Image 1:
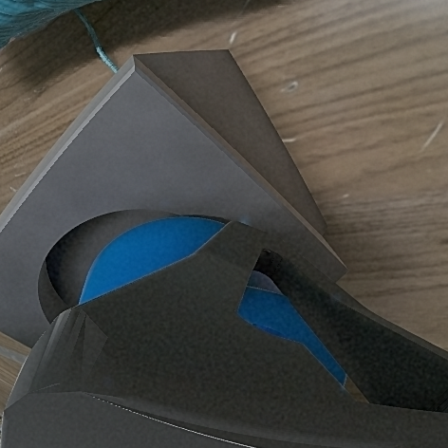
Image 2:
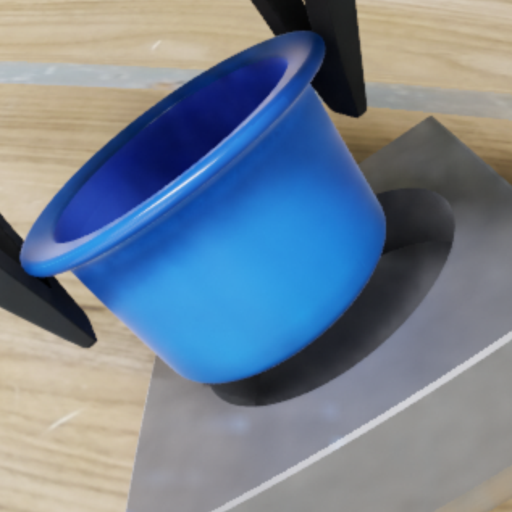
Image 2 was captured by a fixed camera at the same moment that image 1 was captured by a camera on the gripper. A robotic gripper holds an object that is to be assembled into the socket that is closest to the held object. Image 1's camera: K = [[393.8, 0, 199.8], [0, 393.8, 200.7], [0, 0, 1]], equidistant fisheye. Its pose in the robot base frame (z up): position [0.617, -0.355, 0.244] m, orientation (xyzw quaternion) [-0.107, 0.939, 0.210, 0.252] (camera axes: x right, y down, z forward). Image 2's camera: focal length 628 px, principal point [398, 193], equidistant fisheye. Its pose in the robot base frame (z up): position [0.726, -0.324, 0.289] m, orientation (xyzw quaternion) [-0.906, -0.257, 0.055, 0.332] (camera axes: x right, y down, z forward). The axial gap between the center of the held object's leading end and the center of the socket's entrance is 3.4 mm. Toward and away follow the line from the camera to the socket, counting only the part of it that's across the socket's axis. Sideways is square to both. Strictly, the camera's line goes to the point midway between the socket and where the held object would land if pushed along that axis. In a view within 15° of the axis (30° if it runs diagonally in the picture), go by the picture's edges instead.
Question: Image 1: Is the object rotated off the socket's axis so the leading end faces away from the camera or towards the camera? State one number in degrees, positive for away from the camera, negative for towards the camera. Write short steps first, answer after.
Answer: If it were straight, the object would be seen about 42° from end-on
It's seen about 40° from end-on
Its back end leans 42 - 40 = 2° towards the camera, so its leading end points away from the camera
=> +2
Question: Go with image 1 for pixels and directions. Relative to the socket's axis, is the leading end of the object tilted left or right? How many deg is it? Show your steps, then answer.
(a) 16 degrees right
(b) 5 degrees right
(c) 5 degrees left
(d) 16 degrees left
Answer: Leading end at [181, 297]
10 mm back along its center line: [183, 317]
If it were straight, that would be at [185, 318]
The difference has a component of 2.8 px left
At about 3.13 px/mm, that's 2.8 / 3.13 = 0.9 mm
Its back end leans asin(0.9 / 10) = 5° that way, so its leading end points right
=> b
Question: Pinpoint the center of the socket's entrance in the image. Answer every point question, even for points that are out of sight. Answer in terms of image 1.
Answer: [139, 298]
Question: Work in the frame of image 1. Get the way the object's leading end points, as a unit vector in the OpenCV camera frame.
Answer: [-0.09, -0.44, 0.89]
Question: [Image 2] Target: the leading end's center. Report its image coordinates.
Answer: [273, 283]
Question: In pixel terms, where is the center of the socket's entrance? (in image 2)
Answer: [321, 286]
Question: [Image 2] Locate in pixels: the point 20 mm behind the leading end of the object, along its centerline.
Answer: [226, 223]
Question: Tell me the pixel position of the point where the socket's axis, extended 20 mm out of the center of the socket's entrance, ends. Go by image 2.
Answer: [269, 222]
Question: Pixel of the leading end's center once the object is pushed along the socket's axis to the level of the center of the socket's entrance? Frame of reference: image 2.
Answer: [282, 292]
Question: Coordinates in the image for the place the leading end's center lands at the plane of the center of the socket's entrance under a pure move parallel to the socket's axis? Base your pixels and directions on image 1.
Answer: [180, 291]
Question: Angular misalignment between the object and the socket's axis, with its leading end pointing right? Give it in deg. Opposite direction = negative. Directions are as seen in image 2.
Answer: -2
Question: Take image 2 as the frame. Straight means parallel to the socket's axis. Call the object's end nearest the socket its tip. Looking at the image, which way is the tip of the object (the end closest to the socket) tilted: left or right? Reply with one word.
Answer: left
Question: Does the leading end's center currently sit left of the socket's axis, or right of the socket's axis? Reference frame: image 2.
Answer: Left
